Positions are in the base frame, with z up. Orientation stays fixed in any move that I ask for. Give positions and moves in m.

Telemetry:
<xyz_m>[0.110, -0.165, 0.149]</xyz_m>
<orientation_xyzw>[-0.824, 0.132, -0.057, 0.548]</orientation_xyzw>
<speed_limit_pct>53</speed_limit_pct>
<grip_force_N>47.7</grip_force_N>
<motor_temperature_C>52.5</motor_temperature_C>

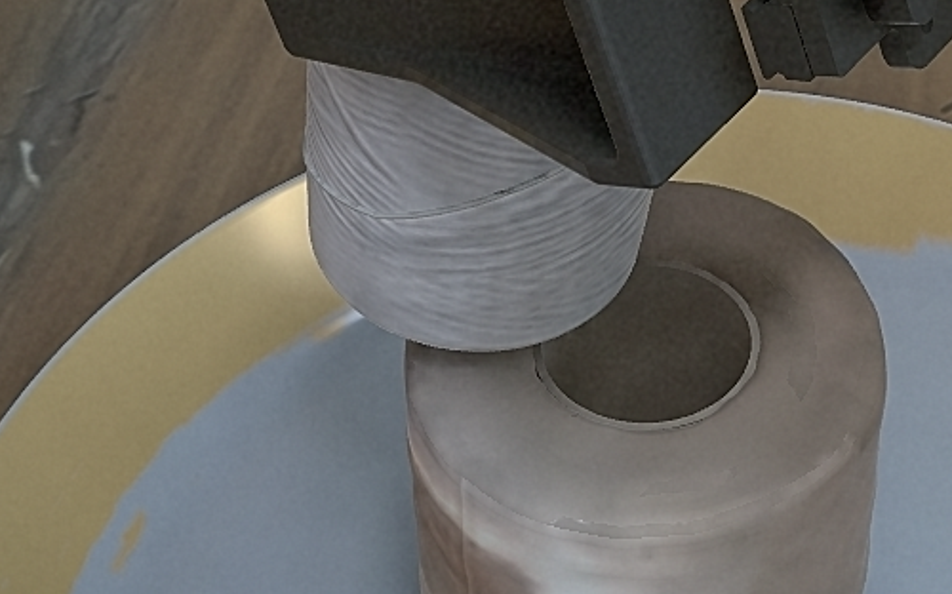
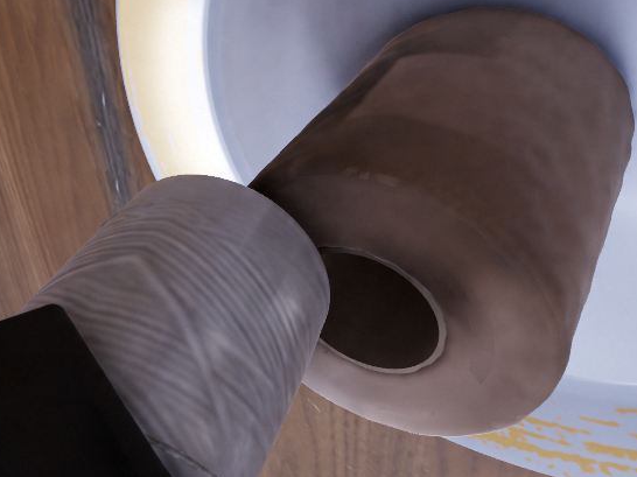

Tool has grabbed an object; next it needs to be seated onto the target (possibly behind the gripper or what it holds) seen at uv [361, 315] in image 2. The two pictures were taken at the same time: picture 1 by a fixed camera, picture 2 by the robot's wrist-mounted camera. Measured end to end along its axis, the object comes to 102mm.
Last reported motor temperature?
52.5 C

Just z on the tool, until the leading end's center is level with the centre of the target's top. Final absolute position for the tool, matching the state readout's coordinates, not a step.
[0.110, -0.165, 0.143]

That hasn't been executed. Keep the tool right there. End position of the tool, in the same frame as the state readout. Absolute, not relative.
[0.110, -0.165, 0.149]
